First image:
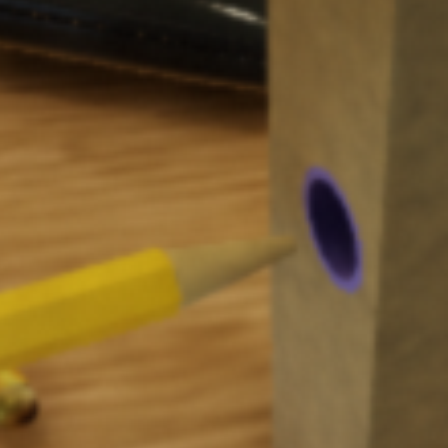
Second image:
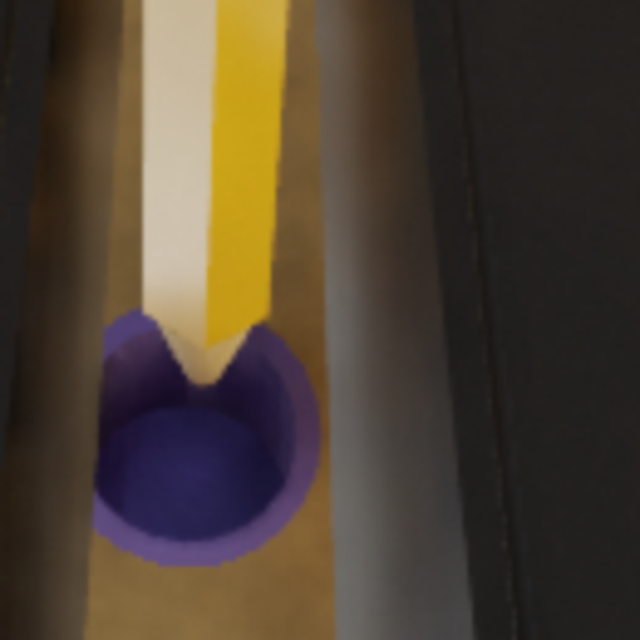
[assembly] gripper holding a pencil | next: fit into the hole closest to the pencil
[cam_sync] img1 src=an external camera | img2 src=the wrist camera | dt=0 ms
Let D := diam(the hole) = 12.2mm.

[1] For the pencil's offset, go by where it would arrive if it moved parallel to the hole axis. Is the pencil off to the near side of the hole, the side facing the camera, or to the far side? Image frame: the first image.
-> far

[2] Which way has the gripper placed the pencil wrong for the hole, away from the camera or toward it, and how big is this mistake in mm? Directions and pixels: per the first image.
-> Away from the camera, 2 mm.
